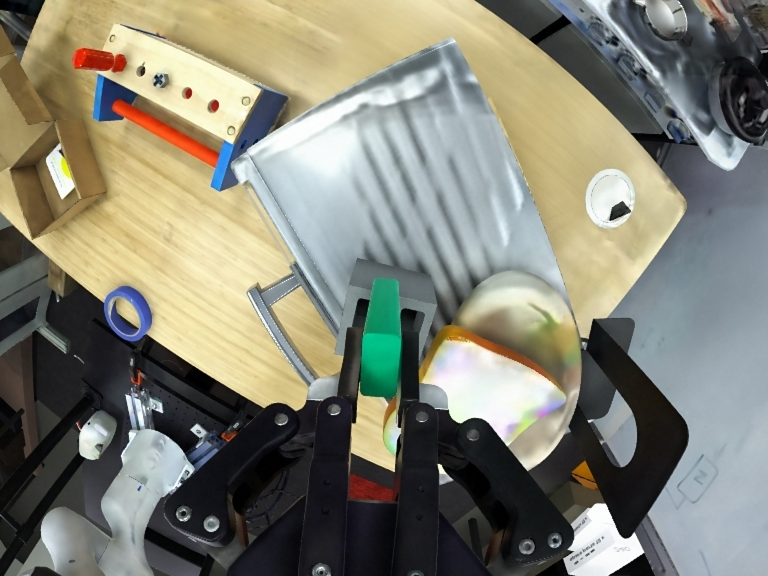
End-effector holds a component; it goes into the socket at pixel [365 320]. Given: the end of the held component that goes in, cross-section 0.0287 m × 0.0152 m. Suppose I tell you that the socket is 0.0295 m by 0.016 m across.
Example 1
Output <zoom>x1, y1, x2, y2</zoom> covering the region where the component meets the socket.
<zoom>250, 210, 520, 480</zoom>
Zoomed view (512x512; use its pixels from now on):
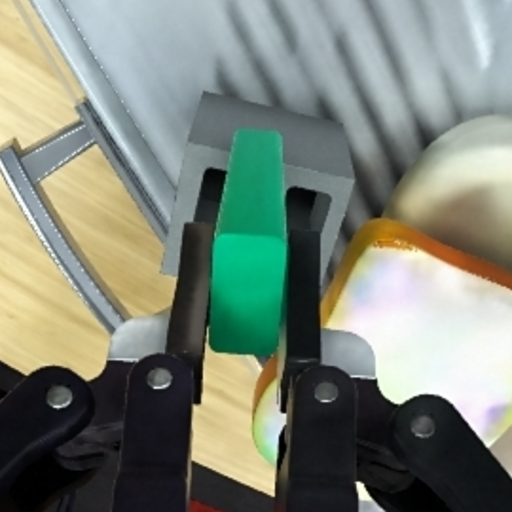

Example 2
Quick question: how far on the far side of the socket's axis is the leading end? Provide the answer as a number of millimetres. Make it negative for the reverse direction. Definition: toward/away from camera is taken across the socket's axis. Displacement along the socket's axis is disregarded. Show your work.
Leading end at (255, 172), socket at (219, 208)
Gap along the axis ≈ 8.0 mm
Pushed straight in, it lands at (256, 162)
Its miss has a component of 50.5 px towards the camera
Scale that way ≈ 2.64 px/mm
Offset = 50.5 / 2.64 = 19.1 mm
=> -19.1

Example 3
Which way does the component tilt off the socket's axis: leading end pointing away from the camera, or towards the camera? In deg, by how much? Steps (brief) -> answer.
Leading end at (255, 172)
50 mm back along its center line: (251, 228)
If it were straight, that would be at (249, 249)
The difference has a component of 20.7 px towards the camera
At about 3.31 px/mm, that's 20.7 / 3.31 = 6.3 mm
Its back end leans asin(6.3 / 50) = 7° that way, so its leading end points away from the camera
=> away, 7 degrees

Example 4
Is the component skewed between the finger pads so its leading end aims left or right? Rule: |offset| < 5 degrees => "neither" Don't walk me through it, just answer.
neither

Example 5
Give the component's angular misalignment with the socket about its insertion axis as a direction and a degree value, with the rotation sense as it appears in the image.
anticlockwise 9 deg

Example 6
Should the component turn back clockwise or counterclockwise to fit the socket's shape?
clockwise

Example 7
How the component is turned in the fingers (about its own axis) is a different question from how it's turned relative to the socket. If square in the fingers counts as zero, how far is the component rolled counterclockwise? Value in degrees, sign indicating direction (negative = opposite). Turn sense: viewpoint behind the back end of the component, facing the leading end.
1
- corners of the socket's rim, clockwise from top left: (205, 165), (251, 176), (232, 249), (188, 239)
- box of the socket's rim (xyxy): [188, 165, 251, 249]
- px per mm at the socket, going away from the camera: 2.6
